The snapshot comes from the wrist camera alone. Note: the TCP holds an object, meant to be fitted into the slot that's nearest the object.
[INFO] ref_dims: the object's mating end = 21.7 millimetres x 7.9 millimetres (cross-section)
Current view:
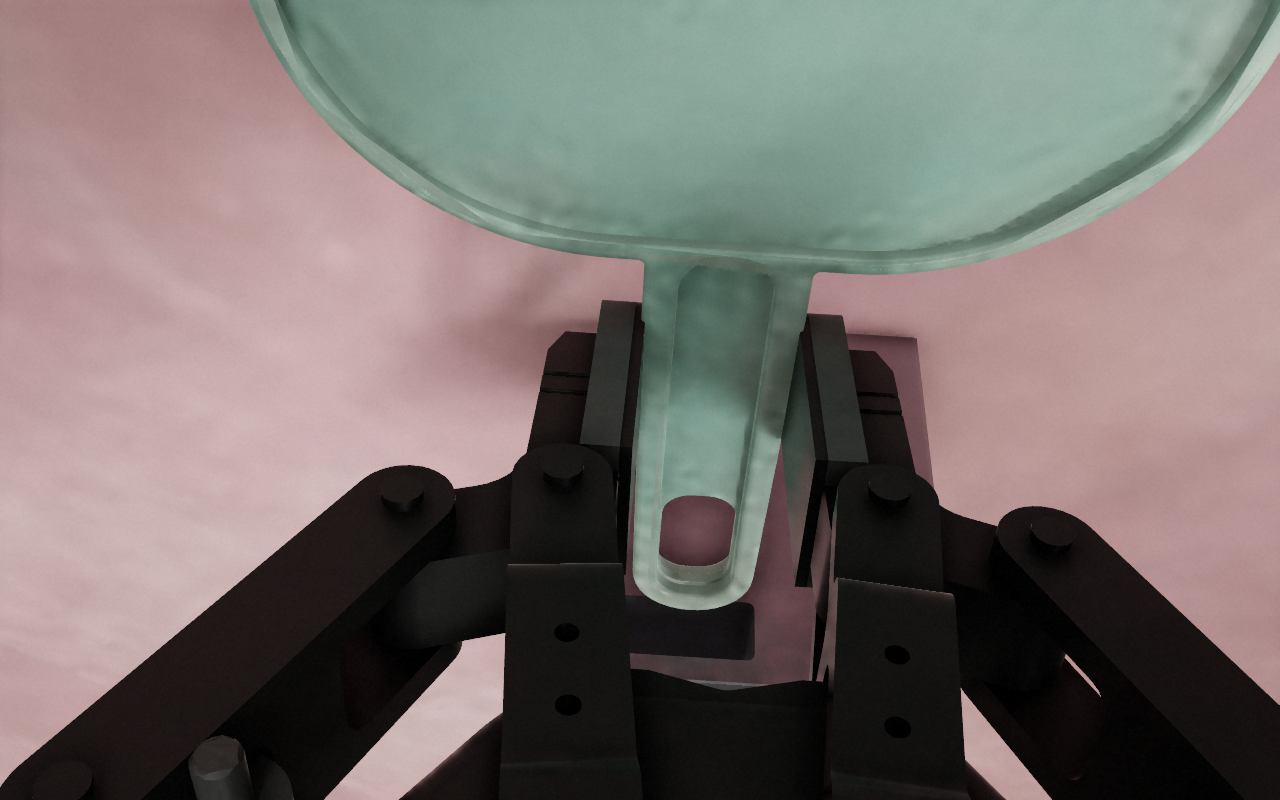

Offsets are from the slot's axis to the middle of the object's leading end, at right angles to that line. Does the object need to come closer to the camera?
Yes.
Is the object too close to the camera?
No.
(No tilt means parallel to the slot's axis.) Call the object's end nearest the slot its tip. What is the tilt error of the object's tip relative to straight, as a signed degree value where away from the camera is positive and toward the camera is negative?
-7°
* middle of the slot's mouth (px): (684, 627)
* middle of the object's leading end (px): (689, 595)
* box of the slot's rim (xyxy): [611, 594, 754, 661]
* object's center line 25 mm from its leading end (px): (699, 504)
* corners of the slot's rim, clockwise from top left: (616, 594), (754, 602), (754, 661), (611, 652)
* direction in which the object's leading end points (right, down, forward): [-0.04, 0.72, 0.70]
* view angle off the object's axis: 37°
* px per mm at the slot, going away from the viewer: 4.9
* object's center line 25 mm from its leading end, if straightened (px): (698, 519)
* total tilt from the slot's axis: 7°
